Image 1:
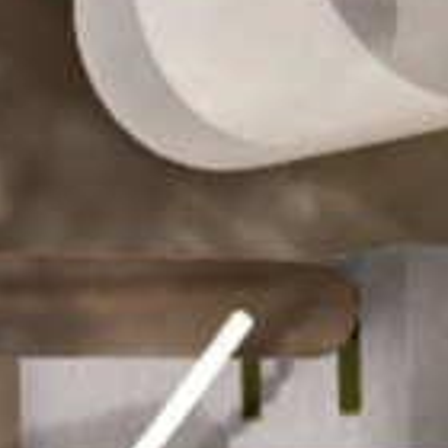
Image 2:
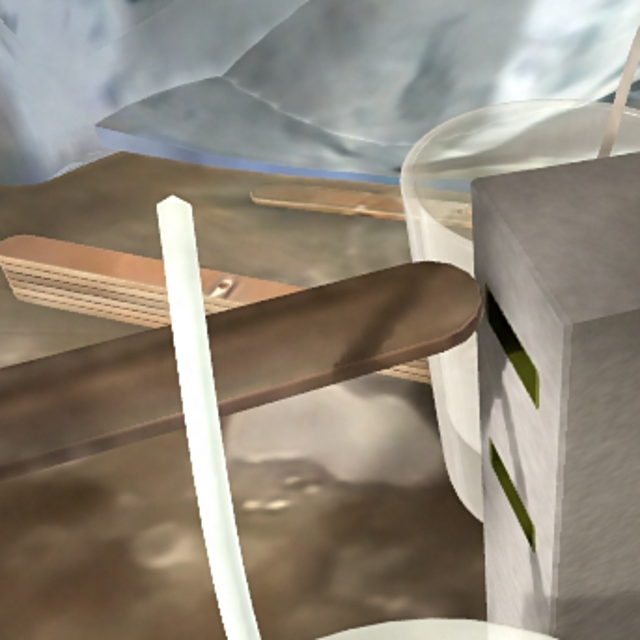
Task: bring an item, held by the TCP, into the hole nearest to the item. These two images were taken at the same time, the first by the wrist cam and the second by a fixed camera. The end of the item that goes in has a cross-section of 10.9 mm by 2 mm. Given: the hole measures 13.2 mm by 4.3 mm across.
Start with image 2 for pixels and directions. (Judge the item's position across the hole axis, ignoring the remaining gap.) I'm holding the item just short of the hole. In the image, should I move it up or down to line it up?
down

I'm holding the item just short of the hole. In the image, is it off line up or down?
up

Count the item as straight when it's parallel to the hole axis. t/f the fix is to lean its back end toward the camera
true

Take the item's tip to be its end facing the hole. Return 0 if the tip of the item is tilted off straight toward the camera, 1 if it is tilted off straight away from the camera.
0

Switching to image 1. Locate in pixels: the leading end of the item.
[354, 310]

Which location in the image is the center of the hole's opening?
[348, 350]

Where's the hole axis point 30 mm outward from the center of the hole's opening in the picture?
[112, 345]

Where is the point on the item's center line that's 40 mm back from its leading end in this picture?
[17, 303]

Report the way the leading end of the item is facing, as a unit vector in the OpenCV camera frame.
[0.93, 0.00, 0.36]

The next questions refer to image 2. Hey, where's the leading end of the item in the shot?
[480, 291]

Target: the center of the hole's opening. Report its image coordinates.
[510, 344]

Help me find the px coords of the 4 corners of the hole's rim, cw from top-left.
[487, 286], [536, 370], [535, 405], [488, 320]

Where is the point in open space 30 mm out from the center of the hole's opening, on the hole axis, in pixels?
[170, 423]

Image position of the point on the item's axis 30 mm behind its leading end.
[143, 382]

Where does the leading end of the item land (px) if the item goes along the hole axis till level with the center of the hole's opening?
[495, 288]

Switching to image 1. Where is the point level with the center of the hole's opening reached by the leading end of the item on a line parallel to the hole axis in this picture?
[365, 310]
